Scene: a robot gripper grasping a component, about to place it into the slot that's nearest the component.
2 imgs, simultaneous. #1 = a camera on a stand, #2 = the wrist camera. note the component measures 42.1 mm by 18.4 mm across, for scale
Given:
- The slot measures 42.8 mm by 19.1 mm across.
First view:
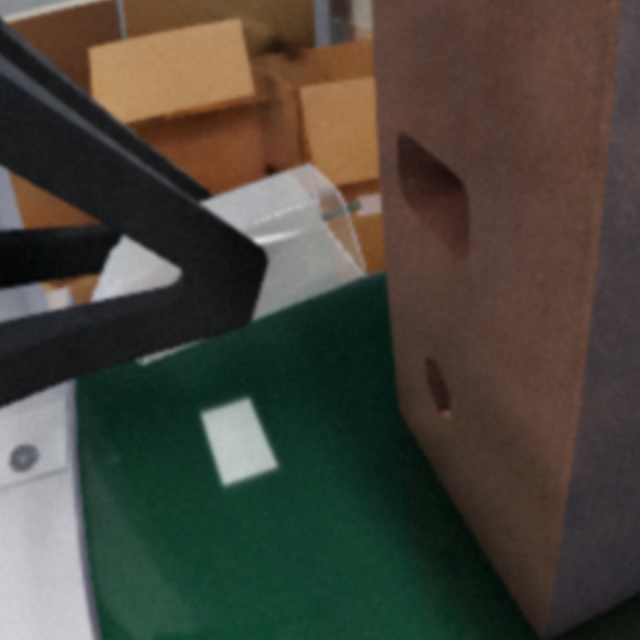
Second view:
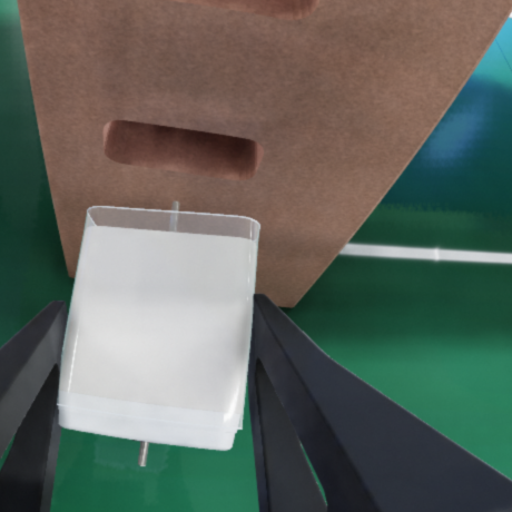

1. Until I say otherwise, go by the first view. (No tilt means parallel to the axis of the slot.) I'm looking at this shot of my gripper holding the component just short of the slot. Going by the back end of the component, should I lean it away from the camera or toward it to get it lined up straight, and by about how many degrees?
Toward the camera, 3°
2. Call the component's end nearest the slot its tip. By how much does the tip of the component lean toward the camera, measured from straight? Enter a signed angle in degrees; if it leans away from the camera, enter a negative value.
3°
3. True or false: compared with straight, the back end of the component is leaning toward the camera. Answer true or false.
false
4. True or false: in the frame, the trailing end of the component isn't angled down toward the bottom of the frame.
False
